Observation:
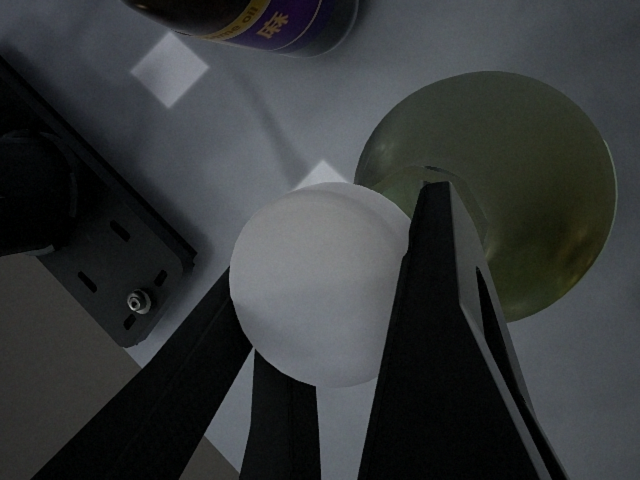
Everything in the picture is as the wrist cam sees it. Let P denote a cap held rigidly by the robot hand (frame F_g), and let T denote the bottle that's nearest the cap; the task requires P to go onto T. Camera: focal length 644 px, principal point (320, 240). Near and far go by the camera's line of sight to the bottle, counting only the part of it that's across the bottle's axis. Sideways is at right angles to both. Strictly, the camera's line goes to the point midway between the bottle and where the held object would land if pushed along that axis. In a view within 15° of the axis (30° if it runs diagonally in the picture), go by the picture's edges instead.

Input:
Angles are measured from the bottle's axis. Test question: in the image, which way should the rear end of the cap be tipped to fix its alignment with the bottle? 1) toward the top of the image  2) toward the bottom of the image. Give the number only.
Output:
1
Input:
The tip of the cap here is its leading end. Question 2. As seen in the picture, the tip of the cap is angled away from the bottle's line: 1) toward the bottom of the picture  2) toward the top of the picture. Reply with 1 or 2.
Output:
2
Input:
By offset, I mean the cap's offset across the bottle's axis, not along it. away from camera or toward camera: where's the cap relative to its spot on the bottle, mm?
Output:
away from camera, 7.6 mm
